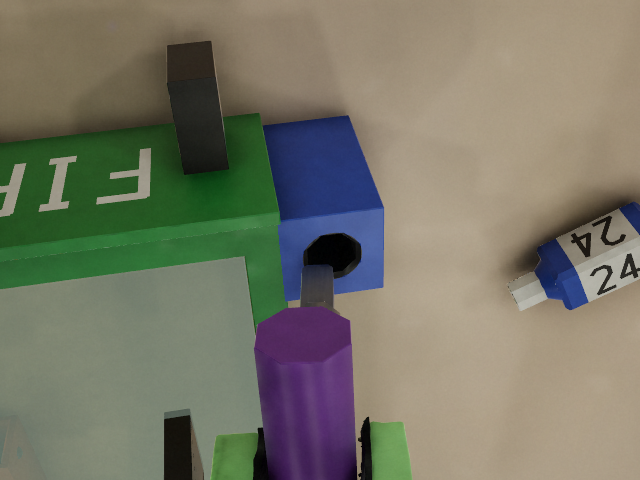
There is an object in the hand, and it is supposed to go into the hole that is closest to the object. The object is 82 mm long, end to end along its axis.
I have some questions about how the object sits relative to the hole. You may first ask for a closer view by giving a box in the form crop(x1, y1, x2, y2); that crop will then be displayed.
crop(200, 190, 370, 360)
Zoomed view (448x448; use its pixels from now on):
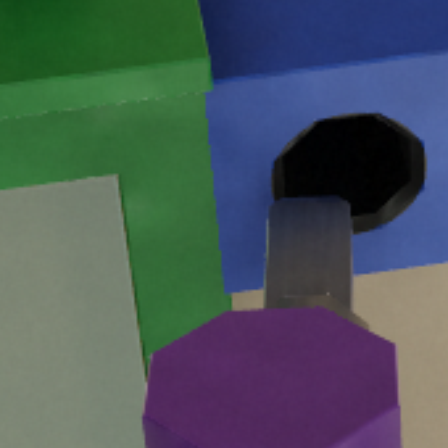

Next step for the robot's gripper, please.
Swing the object's rear end 7° right and 12° to the far side, pivoting on its leading end. Move the object 4.8 mm right. Then slide it straight in.
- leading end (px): (311, 222)
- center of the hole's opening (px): (349, 175)
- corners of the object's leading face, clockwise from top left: (274, 193), (344, 190), (348, 250), (278, 253)
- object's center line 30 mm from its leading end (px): (309, 401)
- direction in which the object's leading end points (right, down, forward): [0.00, -0.48, 0.88]
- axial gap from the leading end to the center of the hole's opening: 3.9 mm
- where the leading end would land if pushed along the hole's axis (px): (305, 197)
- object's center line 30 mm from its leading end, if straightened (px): (364, 442)
